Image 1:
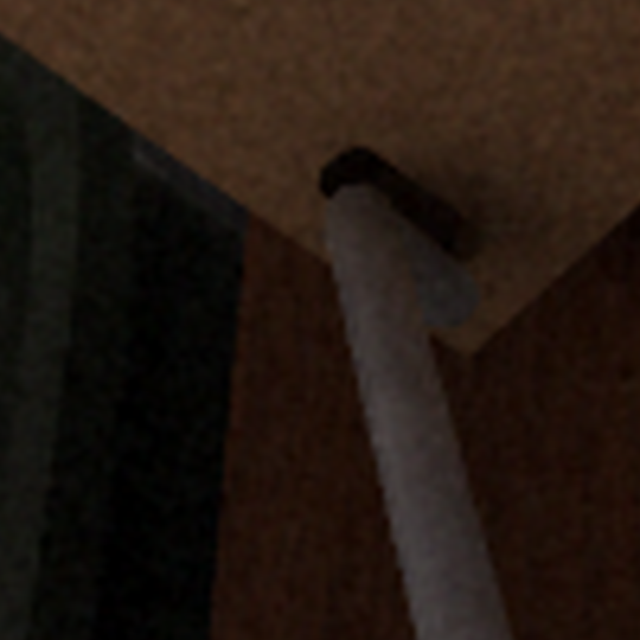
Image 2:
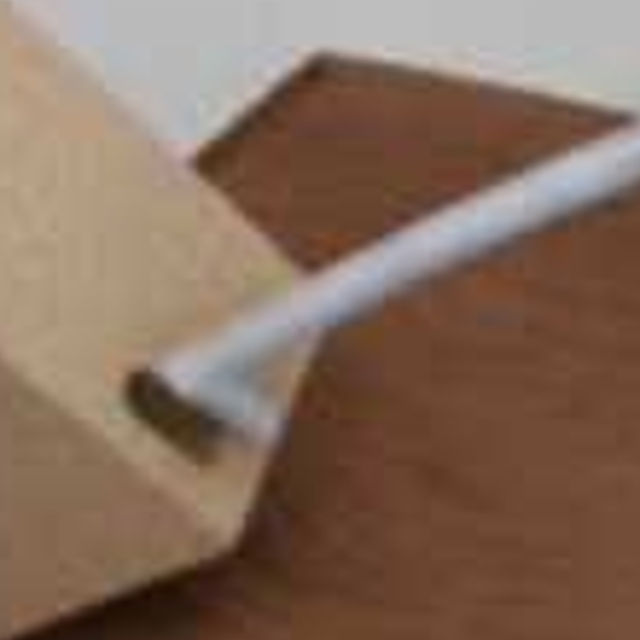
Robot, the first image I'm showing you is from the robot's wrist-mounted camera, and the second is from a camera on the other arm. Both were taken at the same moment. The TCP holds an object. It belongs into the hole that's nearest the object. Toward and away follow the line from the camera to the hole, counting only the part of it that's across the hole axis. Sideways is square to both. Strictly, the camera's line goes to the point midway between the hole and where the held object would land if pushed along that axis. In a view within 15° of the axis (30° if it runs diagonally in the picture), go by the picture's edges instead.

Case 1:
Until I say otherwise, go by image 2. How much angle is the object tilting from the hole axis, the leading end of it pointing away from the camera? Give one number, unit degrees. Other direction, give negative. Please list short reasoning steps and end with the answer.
If it were straight, the object would be seen about 51° from end-on
It's seen about 63° from end-on
Its rear end leans 63 - 51 = 12° away from the camera, so its leading end points towards the camera
Final answer: -12

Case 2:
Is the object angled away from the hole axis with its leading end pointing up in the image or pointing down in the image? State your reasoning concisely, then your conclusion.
Leading end at (206, 404)
50 mm back along its center line: (588, 215)
If it were straight, that would be at (566, 271)
The difference has a component of 47.6 px up in the image
At about 8.61 px/mm, that's 47.6 / 8.61 = 5.5 mm
Its rear end leans asin(5.5 / 50) = 6° that way, so its leading end points down in the image
Final answer: down

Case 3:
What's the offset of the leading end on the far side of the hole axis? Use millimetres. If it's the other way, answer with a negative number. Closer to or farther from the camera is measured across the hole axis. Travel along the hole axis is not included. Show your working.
Image 2: leading end at (206, 404), hole at (173, 419)
Image 1: leading end at (397, 245), hole at (401, 211)
Let g be the gap along the axis, d the offset away from image 2's camera, and s the offset downward in image 2
s ≈ -0.1 mm
In image 2 it looks 4.1 mm out along the axis: 0.76 g + 0.65 d = 4.1
In image 1 it looks -0.1 mm across the axis (right is positive): 0.94 d + 0.34 s = -0.1
Solving: g = 5.5 mm, d = -0.1 mm
Final answer: -0.1

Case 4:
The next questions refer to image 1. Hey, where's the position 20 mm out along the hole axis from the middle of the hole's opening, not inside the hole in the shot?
(389, 346)

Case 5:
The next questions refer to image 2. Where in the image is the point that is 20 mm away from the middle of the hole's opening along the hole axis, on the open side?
(302, 366)

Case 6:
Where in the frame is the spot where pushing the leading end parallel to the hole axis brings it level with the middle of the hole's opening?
(173, 418)

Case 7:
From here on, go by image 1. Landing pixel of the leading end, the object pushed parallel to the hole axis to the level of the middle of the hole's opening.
(400, 210)
